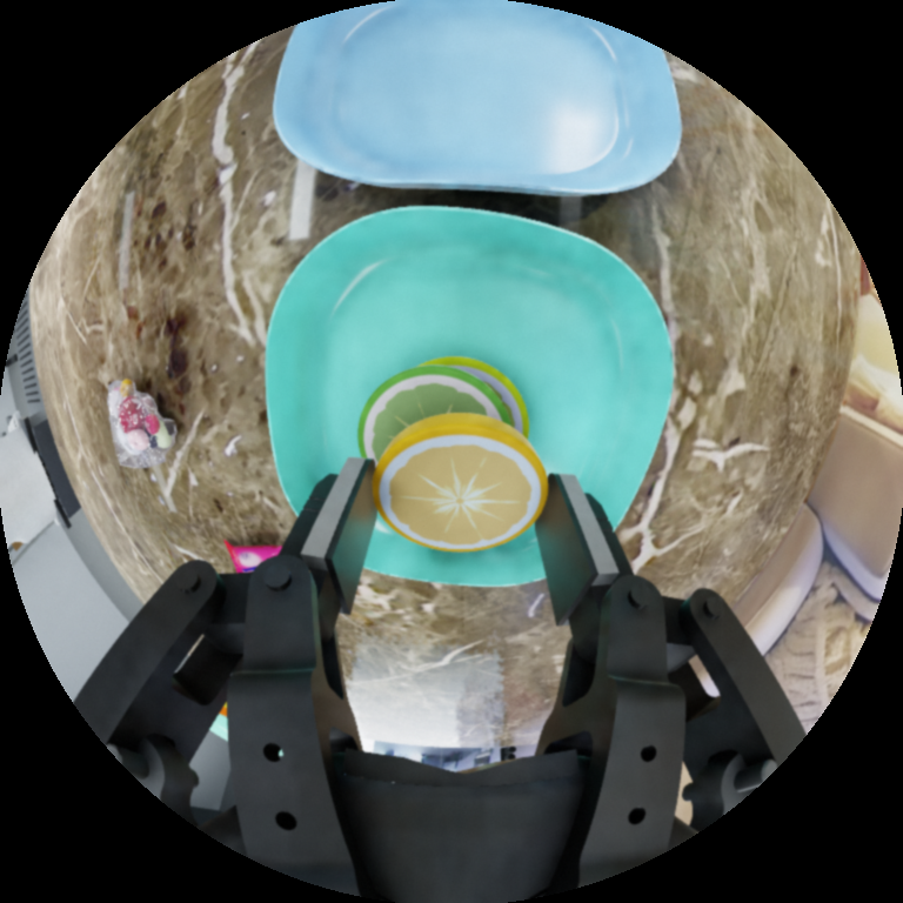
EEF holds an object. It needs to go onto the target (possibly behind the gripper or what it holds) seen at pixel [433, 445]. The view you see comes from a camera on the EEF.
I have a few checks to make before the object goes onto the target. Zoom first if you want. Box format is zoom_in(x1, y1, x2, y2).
zoom_in(270, 270, 610, 610)
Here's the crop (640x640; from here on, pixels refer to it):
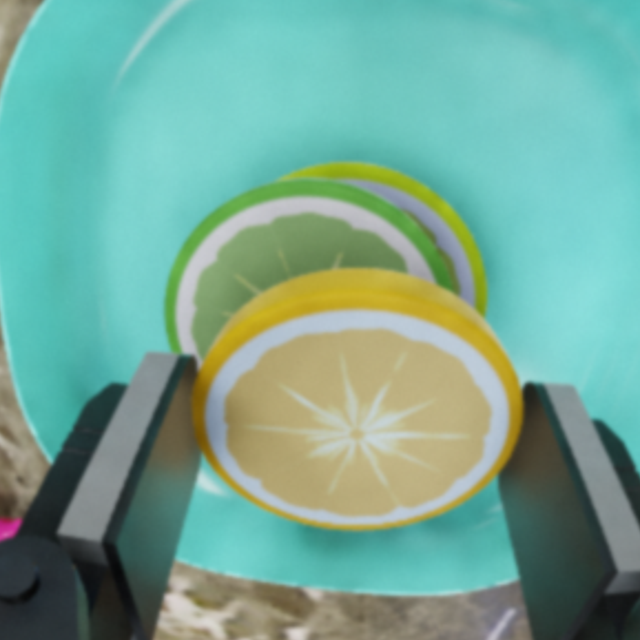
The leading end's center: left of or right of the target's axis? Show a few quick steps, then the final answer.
Leading end at [356, 398], target at [307, 330]
Gap along the axis ≈ 9.2 mm
Pushed straight on, it lands at [357, 369]
Its miss has a component of 52.3 px right
Scale that way ≈ 5.89 px/mm
Offset = 52.3 / 5.89 = 8.9 mm
Answer: right
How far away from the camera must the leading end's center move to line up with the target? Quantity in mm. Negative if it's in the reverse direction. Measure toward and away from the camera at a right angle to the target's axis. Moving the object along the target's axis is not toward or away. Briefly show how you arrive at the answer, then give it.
Leading end at [356, 398], target at [307, 330]
Gap along the axis ≈ 9.2 mm
Pushed straight on, it lands at [357, 369]
Its miss has a component of 35.2 px farther from the camera
Scale that way ≈ 5.2 px/mm
Offset = 35.2 / 5.2 = 6.8 mm
Answer: -6.8
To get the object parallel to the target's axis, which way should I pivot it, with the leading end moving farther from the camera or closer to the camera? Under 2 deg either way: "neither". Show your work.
Leading end at [356, 398]
10 mm back along its center line: [357, 444]
If it were straight, that would be at [356, 435]
The difference has a component of 9.5 px farther from the camera
At about 5.49 px/mm, that's 9.5 / 5.49 = 1.7 mm
Its back end leans asin(1.7 / 10) = 10° that way, so its leading end points closer to the camera
Answer: farther
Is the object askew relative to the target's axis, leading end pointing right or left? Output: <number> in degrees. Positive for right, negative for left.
-1
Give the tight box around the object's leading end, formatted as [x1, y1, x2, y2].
[205, 264, 507, 493]
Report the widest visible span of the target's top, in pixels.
296 px
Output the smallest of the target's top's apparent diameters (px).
264 px
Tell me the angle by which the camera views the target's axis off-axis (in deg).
26 deg
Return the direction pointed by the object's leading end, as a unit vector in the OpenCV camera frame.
[0.02, -0.60, 0.80]
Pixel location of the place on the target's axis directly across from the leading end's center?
[303, 356]
